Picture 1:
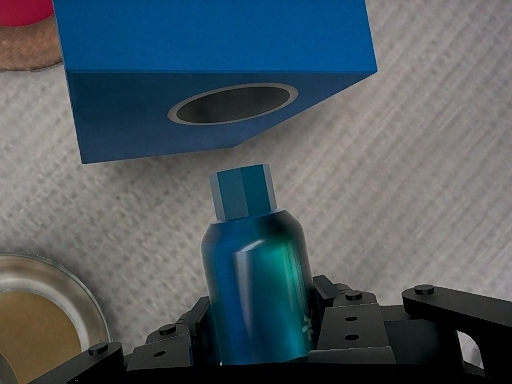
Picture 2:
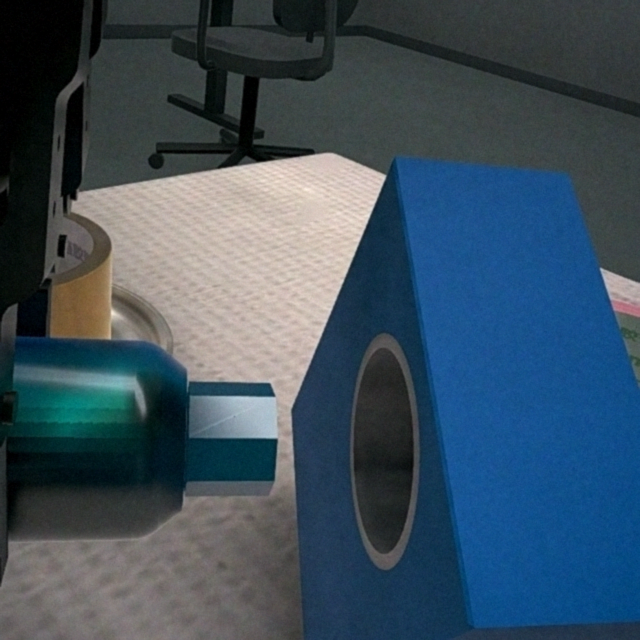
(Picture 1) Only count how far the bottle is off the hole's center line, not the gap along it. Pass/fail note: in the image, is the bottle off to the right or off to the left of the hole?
Off to the left

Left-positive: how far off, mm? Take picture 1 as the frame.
2.4 mm
